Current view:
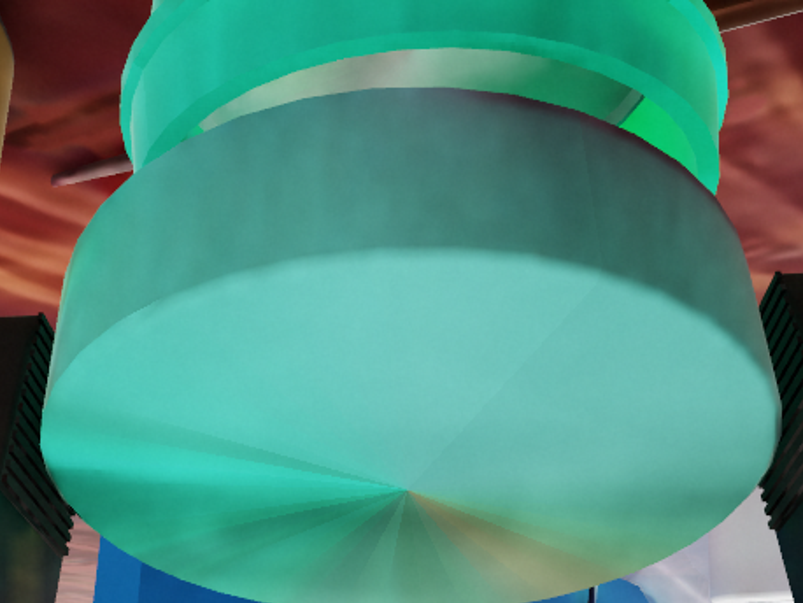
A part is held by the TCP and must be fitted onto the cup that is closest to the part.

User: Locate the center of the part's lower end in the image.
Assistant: [402, 351]
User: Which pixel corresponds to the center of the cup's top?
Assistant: [423, 223]
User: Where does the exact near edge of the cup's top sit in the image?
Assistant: [419, 28]
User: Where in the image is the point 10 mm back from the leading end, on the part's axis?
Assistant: [405, 437]
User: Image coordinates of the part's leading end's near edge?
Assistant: [386, 86]
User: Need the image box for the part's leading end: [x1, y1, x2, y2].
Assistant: [62, 87, 749, 501]
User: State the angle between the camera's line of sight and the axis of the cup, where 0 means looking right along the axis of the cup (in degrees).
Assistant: 60
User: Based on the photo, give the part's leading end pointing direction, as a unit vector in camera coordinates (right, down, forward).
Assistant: [0.00, -0.80, 0.59]
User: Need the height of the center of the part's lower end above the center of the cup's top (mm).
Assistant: 14.2
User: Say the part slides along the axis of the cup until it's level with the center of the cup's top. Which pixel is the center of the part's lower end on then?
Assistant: [398, 226]
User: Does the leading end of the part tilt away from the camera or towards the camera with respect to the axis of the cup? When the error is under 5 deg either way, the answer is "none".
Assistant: Away
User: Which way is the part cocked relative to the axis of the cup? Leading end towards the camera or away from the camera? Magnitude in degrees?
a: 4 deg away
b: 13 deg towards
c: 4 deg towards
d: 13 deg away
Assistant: d
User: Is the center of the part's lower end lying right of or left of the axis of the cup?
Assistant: Left
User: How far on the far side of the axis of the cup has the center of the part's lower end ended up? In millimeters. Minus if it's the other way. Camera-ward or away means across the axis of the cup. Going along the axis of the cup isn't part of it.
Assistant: +0.4
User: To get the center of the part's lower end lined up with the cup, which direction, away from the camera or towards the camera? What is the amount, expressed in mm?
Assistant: 0.4 mm towards
